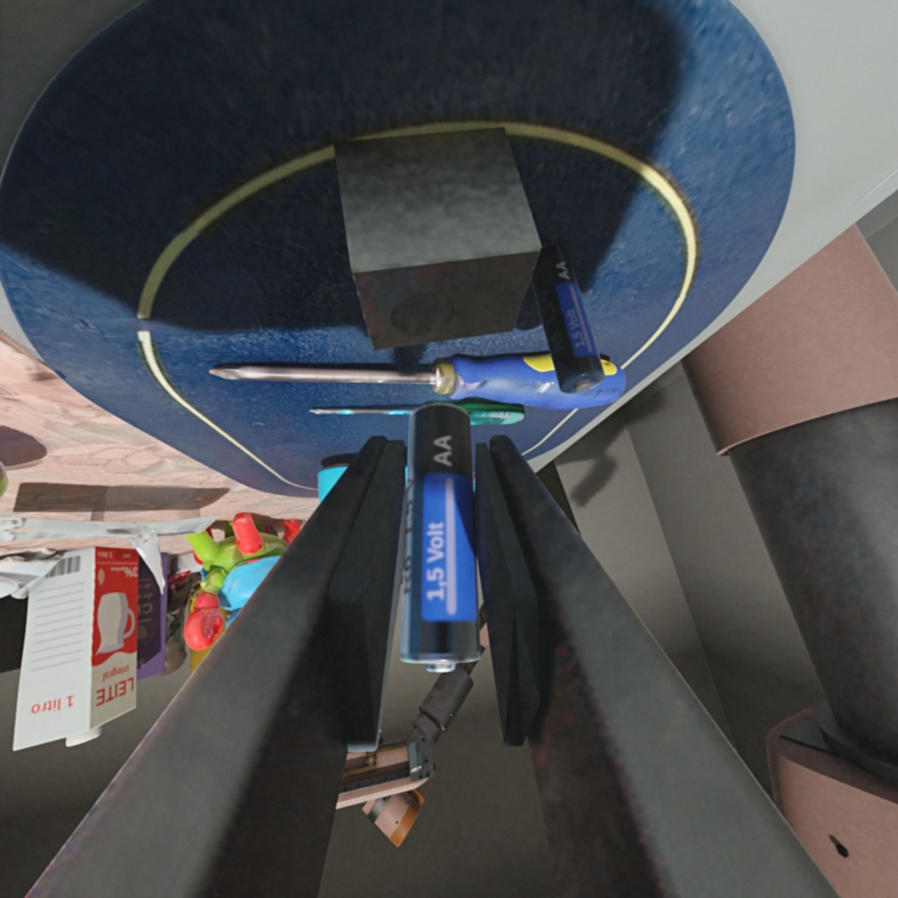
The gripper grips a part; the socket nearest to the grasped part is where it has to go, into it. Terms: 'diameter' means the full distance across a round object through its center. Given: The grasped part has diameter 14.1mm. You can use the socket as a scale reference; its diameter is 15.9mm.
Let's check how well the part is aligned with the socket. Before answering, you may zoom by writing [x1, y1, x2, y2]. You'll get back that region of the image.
[210, 130, 710, 630]
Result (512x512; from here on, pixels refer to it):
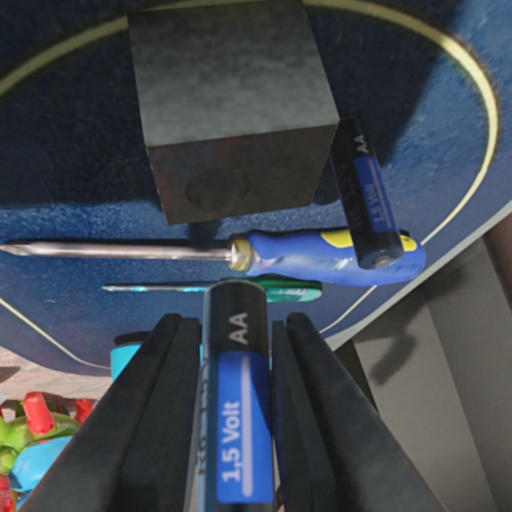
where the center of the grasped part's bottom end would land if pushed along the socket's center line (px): [216, 194]
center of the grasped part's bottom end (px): [235, 294]

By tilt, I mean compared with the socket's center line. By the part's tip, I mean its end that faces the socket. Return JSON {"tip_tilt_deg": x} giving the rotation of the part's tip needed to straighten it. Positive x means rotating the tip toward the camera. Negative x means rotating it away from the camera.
{"tip_tilt_deg": 10}

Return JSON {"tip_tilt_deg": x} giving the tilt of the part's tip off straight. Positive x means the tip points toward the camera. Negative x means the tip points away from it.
{"tip_tilt_deg": -10}
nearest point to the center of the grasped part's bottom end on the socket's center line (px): [237, 291]

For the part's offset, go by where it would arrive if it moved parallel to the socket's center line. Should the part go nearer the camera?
Yes
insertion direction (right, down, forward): [-0.18, -0.94, 0.28]
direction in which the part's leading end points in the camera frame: [-0.01, -0.90, 0.43]
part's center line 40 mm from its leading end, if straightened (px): [271, 482]
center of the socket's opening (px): [218, 189]
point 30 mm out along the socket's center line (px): [240, 306]
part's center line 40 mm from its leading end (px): [236, 486]
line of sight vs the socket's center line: 54 deg
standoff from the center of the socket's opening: 26.5 mm
